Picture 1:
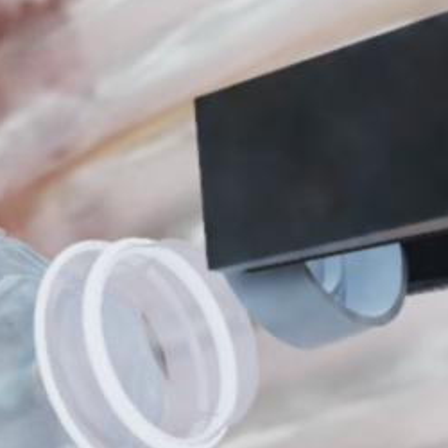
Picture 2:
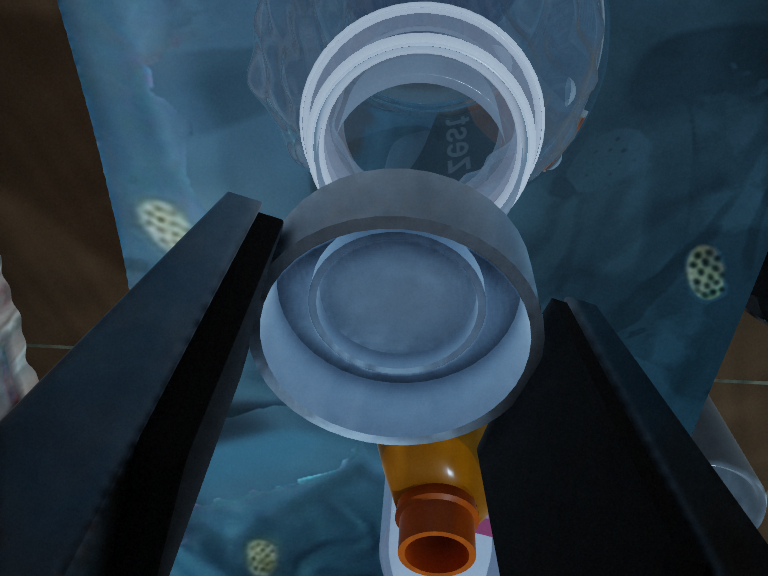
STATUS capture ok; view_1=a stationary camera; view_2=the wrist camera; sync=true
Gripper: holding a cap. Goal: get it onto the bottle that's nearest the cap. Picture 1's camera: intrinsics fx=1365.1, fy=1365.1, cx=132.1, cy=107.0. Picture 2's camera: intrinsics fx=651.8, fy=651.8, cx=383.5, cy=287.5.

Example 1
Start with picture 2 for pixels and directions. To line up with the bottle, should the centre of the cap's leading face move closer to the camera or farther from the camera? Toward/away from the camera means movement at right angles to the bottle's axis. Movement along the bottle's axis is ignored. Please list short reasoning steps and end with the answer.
Picture 2: leading end at (398, 285), bottle at (418, 171)
Picture 1: leading end at (273, 241), bottle at (197, 330)
Let g be the gap along the axis, d the offset away from picture 2's camera, and s the offset to the right in picture 2
s ≈ -1.6 mm
In picture 2 it looks 14.7 mm out along the axis: 0.42 g + 0.91 d + 0.02 s = 14.7
In picture 1 it looks 15.3 mm out along the axis: 0.82 g + 0.01 d - 0.57 s = 15.3
Solving: g = 17.4 mm, d = 8.1 mm
So: closer
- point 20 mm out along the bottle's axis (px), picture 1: (303, 288)
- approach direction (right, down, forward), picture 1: [-0.74, 0.39, 0.55]
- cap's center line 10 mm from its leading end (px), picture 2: (394, 334)
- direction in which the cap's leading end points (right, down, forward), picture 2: [0.06, -0.58, 0.81]
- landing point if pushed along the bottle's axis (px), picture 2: (403, 219)
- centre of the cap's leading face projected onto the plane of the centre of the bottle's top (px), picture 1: (184, 279)
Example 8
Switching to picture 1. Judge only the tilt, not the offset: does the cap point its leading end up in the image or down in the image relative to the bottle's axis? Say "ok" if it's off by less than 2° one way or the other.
ok
